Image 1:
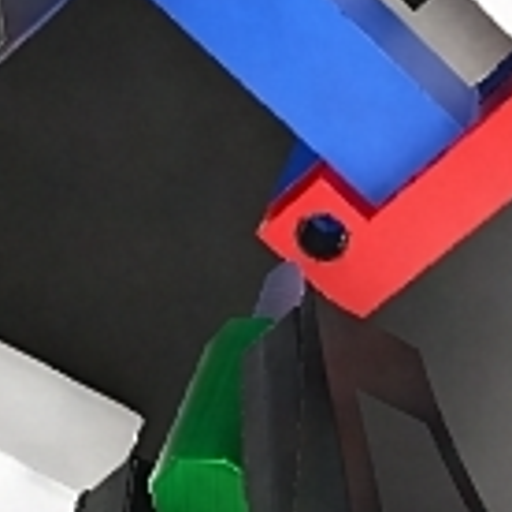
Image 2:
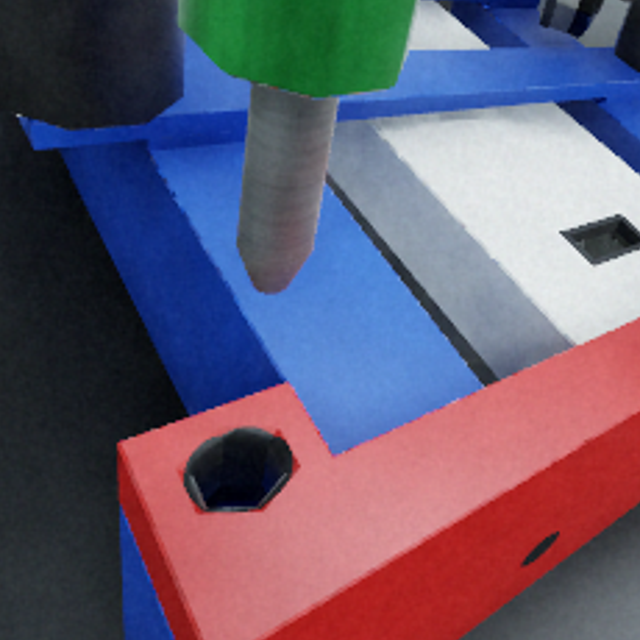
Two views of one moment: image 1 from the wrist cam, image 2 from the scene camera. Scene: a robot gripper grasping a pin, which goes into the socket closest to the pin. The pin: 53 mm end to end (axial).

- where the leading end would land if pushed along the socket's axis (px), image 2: (253, 418)
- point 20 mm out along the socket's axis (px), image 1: (300, 300)
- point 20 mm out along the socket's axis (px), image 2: (256, 327)
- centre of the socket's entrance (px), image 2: (240, 467)
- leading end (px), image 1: (291, 267)
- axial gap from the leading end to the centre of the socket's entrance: 19.5 mm
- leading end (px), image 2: (270, 284)
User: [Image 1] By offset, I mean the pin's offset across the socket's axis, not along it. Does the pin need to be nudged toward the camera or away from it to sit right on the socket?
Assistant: Away from it
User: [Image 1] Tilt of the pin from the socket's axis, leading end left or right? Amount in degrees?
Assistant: left, 1°
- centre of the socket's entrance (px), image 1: (321, 237)
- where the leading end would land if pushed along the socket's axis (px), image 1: (313, 207)
